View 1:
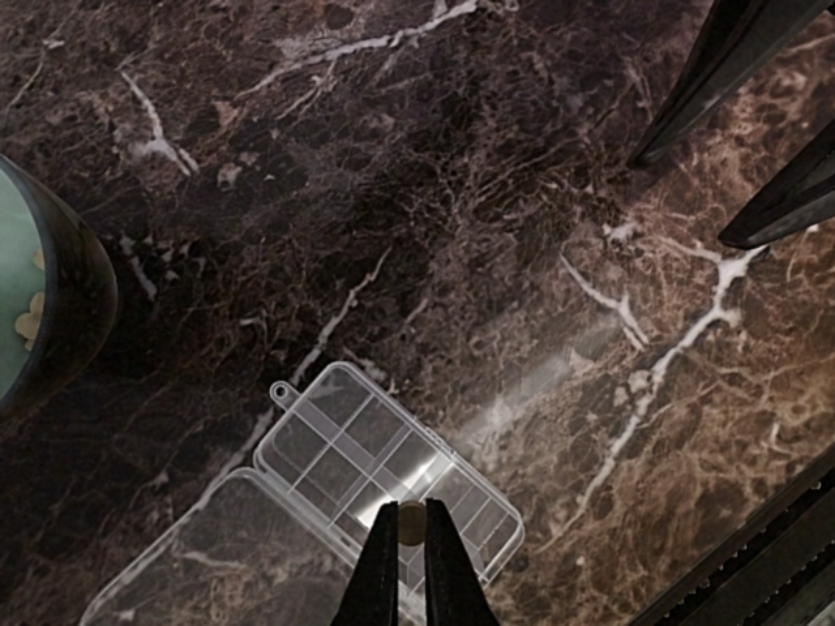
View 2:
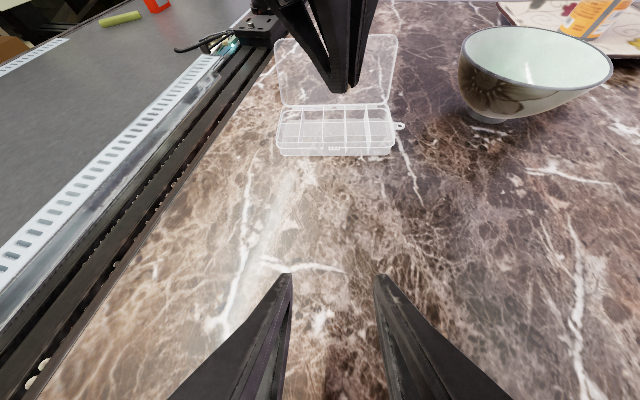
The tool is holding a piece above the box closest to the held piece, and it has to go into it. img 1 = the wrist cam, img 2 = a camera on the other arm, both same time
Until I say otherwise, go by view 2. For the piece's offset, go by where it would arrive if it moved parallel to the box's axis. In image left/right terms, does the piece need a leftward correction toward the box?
Yes
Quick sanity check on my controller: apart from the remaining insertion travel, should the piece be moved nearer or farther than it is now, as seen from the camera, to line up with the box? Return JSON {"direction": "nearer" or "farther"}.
{"direction": "farther"}
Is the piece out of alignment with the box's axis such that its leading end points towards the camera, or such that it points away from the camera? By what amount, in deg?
0°
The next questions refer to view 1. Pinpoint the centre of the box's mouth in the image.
[411, 470]
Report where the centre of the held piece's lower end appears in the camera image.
[411, 516]
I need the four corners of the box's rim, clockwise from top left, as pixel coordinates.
[412, 429], [450, 462], [409, 511], [371, 478]
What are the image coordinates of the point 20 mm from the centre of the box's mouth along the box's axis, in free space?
[411, 495]
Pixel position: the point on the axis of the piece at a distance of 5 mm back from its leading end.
[411, 527]
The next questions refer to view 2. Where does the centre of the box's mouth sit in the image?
[334, 131]
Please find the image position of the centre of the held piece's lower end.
[343, 91]
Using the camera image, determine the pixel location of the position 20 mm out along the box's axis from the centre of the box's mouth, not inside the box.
[334, 115]
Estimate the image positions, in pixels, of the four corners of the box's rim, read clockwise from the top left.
[323, 122], [345, 122], [346, 141], [322, 142]
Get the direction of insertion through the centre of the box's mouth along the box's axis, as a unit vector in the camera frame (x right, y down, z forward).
[0.05, 0.50, 0.87]
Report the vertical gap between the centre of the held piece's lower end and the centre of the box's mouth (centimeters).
4.84 cm
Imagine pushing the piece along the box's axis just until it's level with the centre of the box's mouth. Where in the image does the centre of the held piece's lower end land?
[340, 136]
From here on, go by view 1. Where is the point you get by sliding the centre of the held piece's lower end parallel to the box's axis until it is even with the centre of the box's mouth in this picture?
[410, 449]
